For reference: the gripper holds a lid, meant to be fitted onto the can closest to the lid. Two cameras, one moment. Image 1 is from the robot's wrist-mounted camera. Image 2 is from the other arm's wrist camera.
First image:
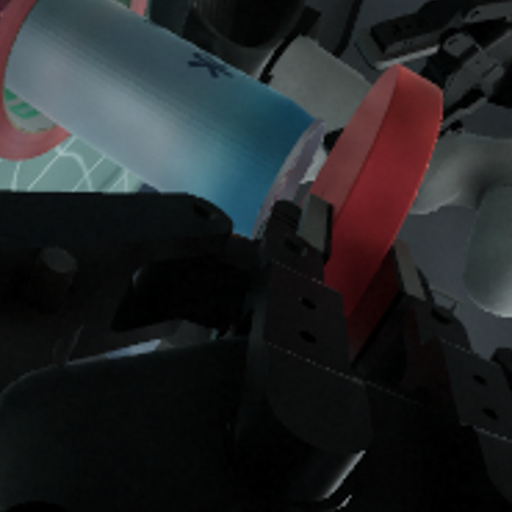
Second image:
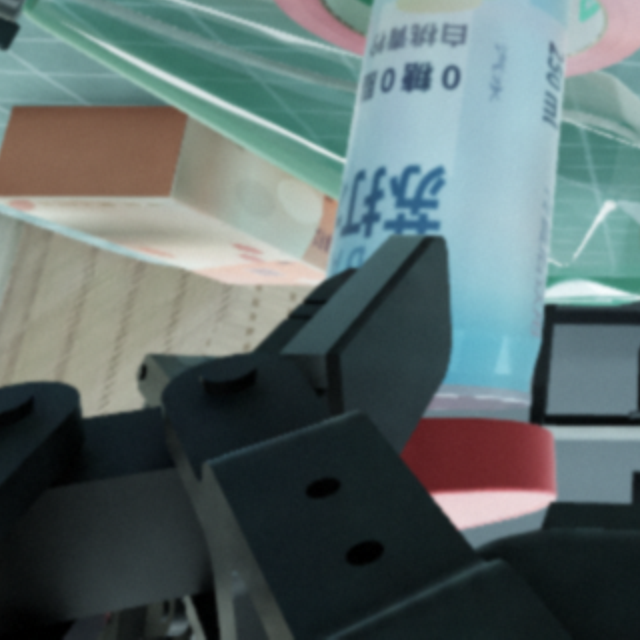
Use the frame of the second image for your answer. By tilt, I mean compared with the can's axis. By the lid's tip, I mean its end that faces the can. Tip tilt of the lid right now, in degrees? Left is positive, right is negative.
+7°
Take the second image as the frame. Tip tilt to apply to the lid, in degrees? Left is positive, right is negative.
-7°
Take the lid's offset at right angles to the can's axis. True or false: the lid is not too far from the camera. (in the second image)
False
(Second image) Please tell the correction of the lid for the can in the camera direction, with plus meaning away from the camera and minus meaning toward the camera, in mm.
-16.9 mm
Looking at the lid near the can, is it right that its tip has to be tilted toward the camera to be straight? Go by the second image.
Yes
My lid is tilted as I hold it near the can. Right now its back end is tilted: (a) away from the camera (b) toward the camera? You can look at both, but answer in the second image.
b
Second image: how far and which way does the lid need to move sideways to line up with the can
15.1 mm right
